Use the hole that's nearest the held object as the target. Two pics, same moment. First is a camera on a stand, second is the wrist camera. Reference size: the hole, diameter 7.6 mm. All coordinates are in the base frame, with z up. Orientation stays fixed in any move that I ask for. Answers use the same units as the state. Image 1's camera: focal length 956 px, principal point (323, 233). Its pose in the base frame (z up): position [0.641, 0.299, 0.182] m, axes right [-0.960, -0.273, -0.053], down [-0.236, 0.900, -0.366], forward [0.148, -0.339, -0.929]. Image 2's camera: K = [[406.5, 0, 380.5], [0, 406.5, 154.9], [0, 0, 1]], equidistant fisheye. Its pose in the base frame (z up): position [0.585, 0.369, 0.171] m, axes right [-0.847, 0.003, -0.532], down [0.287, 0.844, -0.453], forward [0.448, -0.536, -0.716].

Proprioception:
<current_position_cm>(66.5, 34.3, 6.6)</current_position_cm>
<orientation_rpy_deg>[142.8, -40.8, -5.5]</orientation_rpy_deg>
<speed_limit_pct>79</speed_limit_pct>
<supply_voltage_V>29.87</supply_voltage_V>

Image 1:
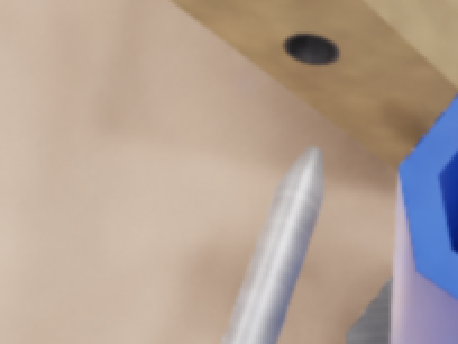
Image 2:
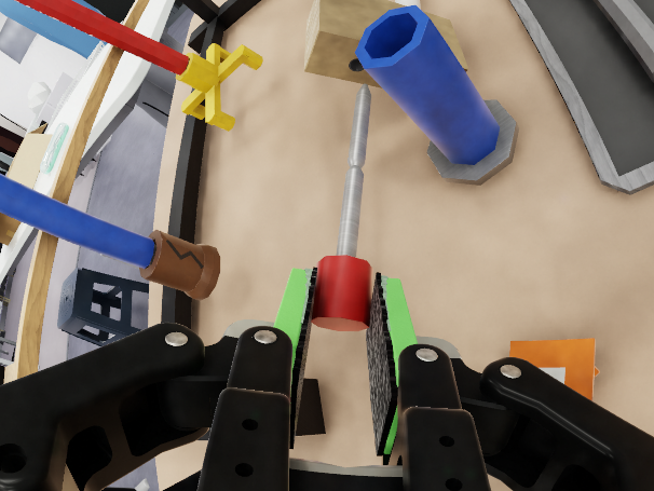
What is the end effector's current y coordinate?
34.3 cm

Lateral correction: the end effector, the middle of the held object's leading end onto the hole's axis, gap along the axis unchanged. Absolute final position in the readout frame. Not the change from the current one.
(66.8, 34.3, 6.5)

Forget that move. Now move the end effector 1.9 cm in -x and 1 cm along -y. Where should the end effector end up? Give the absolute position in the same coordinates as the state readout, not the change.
(64.6, 33.3, 6.6)
